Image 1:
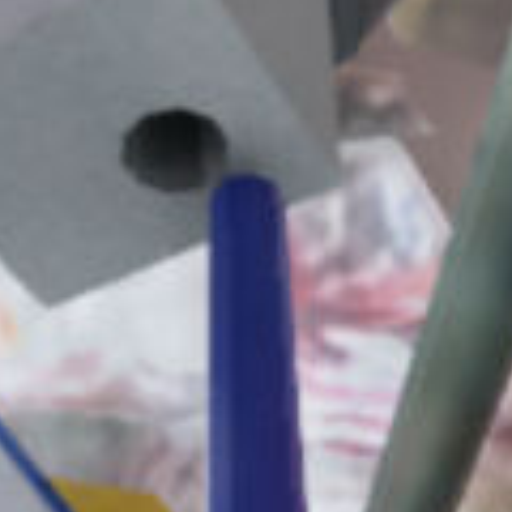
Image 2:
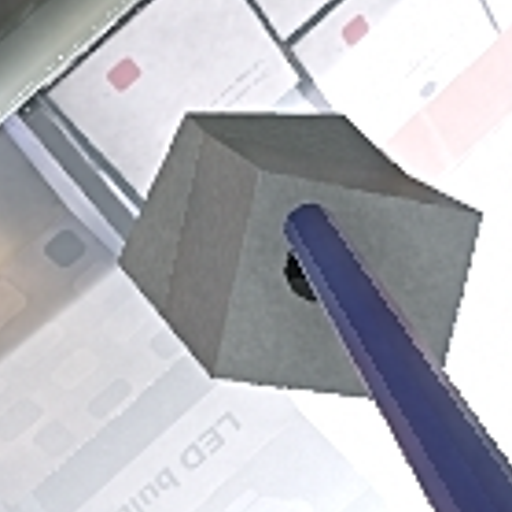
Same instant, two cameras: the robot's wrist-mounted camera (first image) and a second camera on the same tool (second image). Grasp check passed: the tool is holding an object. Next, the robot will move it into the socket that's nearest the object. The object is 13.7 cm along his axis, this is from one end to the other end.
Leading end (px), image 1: (246, 206)
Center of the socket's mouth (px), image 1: (175, 152)
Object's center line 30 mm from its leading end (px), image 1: (252, 409)
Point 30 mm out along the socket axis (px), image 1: (176, 384)
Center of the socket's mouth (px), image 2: (320, 267)
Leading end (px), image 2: (309, 228)
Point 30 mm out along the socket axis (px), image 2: (389, 320)
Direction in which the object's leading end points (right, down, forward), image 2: [-0.26, -0.35, 0.90]
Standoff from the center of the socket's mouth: 4 mm
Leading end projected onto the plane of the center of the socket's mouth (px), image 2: (300, 221)
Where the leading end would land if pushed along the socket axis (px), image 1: (245, 175)

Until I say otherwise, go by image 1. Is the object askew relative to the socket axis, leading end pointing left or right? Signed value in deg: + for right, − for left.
0.3

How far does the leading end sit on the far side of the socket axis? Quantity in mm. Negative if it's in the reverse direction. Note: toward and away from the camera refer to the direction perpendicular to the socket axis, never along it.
3

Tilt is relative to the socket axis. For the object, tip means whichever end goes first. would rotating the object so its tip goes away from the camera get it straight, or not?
no
